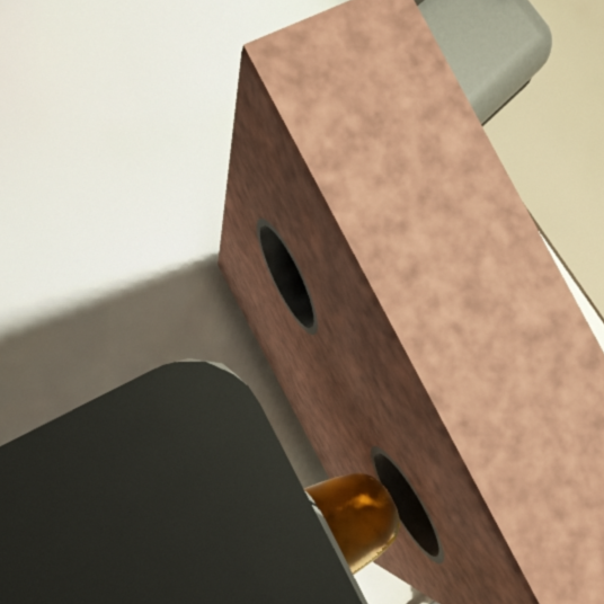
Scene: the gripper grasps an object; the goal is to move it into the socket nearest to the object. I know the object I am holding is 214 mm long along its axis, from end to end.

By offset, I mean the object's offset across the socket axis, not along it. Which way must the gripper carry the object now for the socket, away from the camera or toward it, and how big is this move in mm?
Toward the camera, 7.6 mm.

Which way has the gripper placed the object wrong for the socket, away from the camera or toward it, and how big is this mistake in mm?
Away from the camera, 7.6 mm.

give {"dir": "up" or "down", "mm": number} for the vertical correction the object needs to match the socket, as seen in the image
{"dir": "down", "mm": 2.8}
